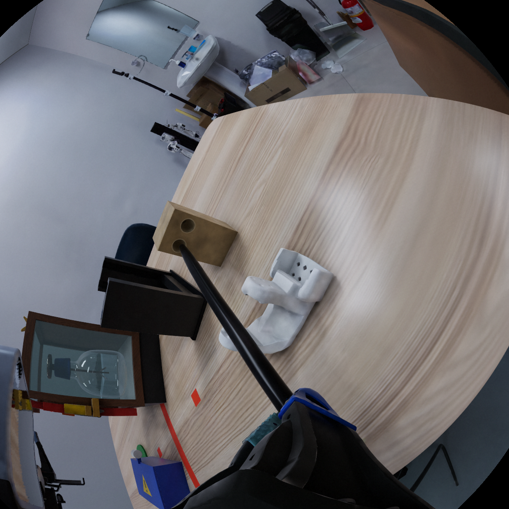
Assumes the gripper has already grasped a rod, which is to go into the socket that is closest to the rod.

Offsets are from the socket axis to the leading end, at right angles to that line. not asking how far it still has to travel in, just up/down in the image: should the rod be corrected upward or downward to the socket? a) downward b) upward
a
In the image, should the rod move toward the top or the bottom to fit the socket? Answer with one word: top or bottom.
bottom
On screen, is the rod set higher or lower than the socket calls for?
higher
